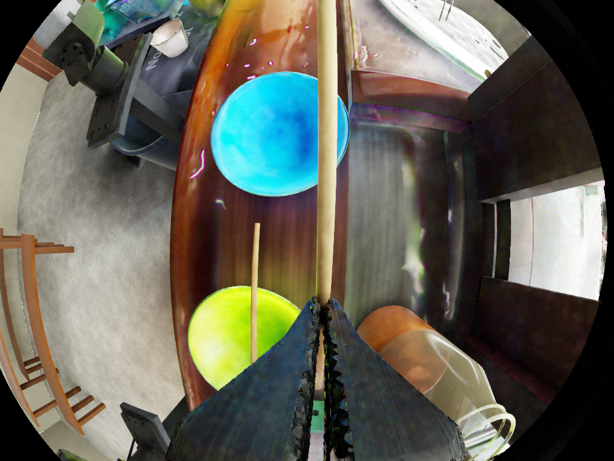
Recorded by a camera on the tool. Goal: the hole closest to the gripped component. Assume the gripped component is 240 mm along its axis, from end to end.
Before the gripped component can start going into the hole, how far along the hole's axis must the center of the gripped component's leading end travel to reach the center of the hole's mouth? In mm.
Can't tell exactly from this far: probably 62 to 91 mm. A closer look would settle it.
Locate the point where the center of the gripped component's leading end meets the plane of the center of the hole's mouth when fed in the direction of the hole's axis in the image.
(314, 415)
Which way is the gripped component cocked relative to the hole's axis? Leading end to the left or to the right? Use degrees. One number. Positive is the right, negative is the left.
1
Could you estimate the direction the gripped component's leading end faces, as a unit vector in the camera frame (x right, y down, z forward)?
[0.02, 0.83, 0.56]
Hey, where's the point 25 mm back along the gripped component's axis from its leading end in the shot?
(318, 376)
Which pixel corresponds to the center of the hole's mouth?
(315, 412)
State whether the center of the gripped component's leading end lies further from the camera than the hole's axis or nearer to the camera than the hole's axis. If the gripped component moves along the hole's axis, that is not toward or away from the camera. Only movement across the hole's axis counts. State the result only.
Nearer
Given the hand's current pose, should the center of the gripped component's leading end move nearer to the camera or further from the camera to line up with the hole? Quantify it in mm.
3.0 mm further
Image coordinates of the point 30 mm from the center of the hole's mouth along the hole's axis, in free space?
(316, 403)
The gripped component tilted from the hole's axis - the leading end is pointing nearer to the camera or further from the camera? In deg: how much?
8° further
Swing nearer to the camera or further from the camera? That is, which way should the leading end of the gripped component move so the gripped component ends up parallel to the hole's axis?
Nearer
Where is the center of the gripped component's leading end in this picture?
(317, 386)
